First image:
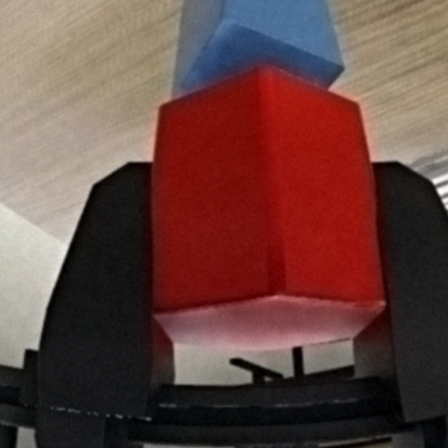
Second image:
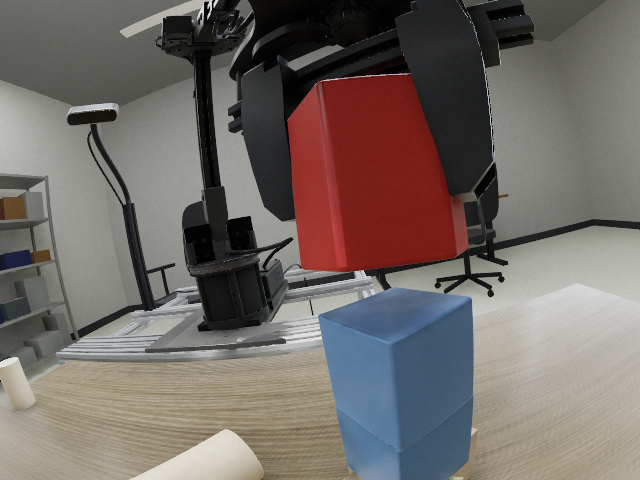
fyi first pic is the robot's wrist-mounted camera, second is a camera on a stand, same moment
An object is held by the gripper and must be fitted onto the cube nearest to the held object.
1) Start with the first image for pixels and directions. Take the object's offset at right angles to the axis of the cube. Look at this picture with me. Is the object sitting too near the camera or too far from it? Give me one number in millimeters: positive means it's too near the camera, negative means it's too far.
-2 mm
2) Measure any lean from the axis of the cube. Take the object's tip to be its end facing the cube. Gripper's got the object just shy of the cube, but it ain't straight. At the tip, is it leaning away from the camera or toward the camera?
Toward
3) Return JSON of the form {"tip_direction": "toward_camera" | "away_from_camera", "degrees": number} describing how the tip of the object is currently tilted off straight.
{"tip_direction": "toward_camera", "degrees": 7}
